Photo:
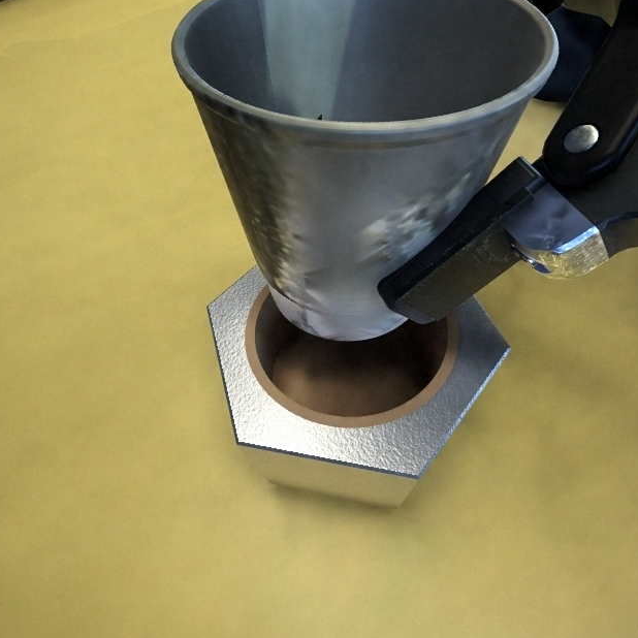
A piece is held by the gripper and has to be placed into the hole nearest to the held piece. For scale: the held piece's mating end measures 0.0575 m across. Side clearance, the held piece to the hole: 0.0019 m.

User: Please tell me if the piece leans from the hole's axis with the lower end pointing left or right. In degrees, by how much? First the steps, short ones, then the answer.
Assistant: Lower end at [346, 280]
50 mm back along its center line: [355, 135]
If it were straight, that would be at [345, 138]
The difference has a component of 9.8 px right
At about 4.56 px/mm, that's 9.8 / 4.56 = 2.1 mm
Its top leans asin(2.1 / 50) = 2° that way, so its lower end points left
So: Left, 2°
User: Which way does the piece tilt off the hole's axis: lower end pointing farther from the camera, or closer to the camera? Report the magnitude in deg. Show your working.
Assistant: If it were straight, the piece would be seen about 38° from end-on
It's seen about 39° from end-on
Its top leans 39 - 38 = 1° farther from the camera, so its lower end points closer to the camera
So: Closer, 1°
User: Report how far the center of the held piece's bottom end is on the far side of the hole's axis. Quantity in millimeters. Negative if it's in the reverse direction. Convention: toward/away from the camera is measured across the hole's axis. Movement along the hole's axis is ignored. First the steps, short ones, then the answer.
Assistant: Lower end at [346, 280], hole at [349, 325]
Gap along the axis ≈ 6.4 mm
Pushed straight in, it lands at [346, 291]
Its miss has a component of 33.4 px farther from the camera
Scale that way ≈ 2.51 px/mm
Offset = 33.4 / 2.51 = 13.3 mm
So: 13.3
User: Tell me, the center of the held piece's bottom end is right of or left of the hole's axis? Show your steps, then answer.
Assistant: Lower end at [346, 280], hole at [349, 325]
Gap along the axis ≈ 6.4 mm
Pushed straight in, it lands at [346, 291]
Its miss has a component of 3.5 px left
Scale that way ≈ 3.05 px/mm
Offset = 3.5 / 3.05 = 1.1 mm
So: Left
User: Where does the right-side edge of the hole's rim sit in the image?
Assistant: [447, 325]
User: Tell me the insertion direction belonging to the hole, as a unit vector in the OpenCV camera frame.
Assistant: [0.06, 0.54, 0.84]
